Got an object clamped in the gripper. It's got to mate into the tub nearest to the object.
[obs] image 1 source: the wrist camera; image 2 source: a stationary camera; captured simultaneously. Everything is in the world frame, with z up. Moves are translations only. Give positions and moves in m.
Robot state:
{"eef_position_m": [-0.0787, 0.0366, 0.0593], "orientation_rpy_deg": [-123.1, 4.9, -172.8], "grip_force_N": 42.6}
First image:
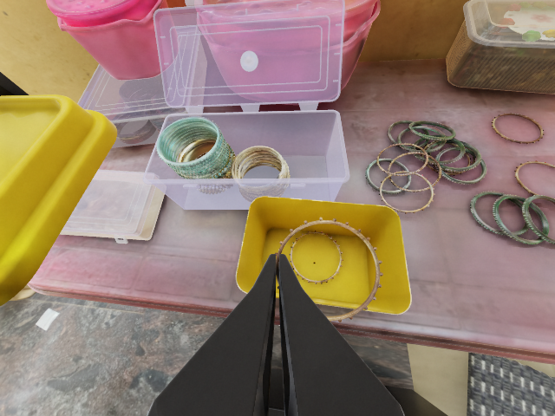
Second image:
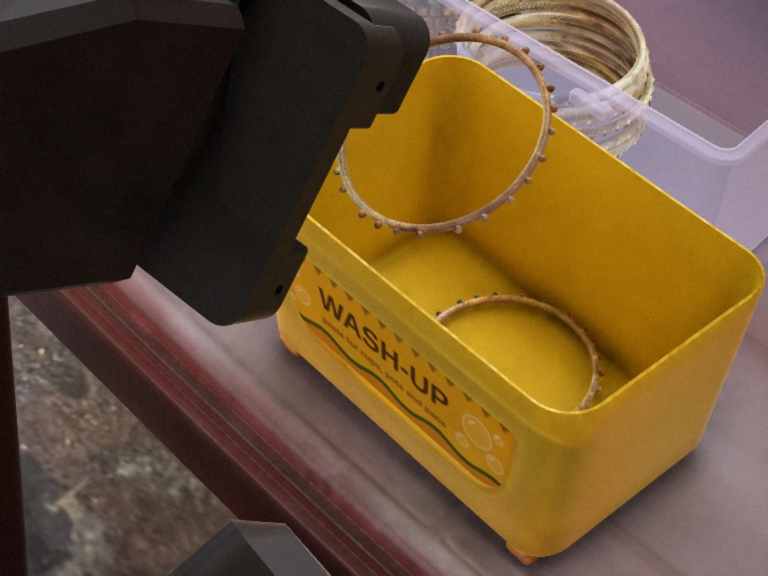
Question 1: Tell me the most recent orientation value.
[-123.1, 4.9, -172.8]
